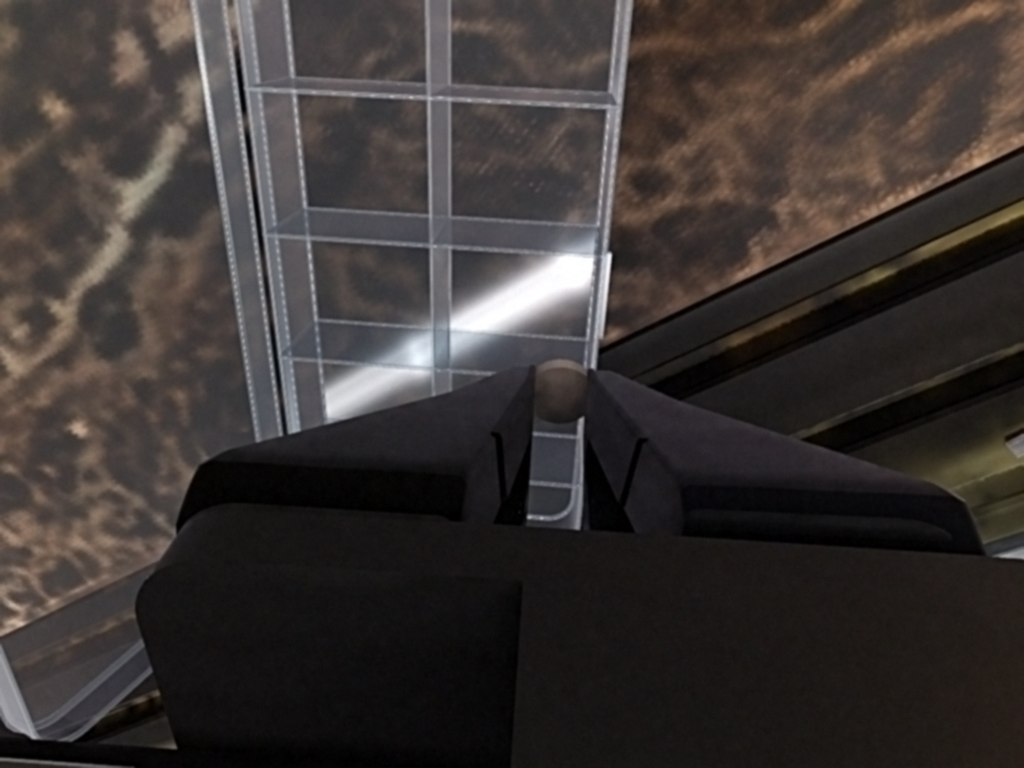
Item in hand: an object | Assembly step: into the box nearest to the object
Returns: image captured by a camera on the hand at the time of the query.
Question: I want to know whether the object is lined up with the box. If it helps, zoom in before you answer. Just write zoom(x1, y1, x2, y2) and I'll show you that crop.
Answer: zoom(300, 60, 780, 540)
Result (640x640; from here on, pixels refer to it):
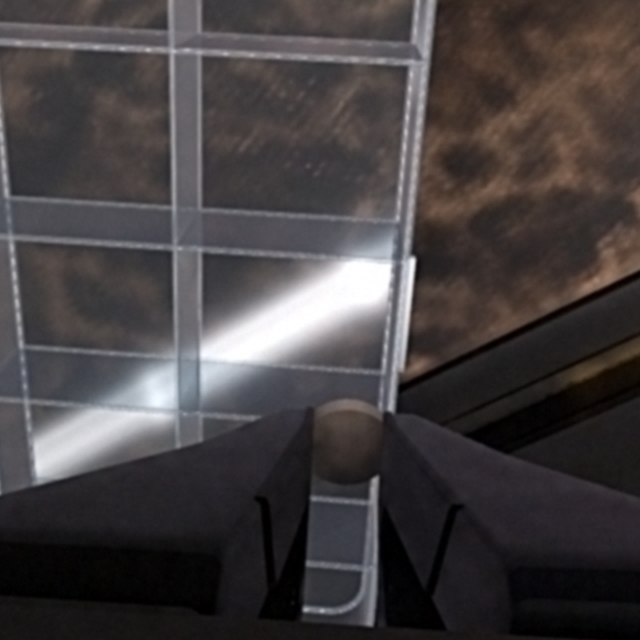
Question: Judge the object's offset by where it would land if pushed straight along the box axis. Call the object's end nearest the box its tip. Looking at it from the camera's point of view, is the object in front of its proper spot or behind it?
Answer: behind
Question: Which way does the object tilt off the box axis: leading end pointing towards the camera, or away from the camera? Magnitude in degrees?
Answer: Towards, 7 deg
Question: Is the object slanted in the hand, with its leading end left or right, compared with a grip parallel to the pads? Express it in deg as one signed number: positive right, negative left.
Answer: -2
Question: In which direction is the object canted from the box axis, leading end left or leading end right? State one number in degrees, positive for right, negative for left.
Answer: -4
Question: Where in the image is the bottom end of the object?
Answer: [346, 432]
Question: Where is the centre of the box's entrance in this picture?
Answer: [284, 340]
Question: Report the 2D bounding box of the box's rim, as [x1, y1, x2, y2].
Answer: [177, 250, 400, 424]
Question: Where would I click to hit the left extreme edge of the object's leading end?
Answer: [301, 427]
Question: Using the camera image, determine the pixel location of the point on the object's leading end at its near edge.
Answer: [354, 394]
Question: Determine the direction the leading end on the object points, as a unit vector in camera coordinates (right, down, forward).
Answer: [0.04, -0.57, 0.82]
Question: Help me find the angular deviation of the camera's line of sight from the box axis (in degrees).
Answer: 23 deg
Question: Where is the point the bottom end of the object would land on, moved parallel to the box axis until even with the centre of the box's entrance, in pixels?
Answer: [349, 396]
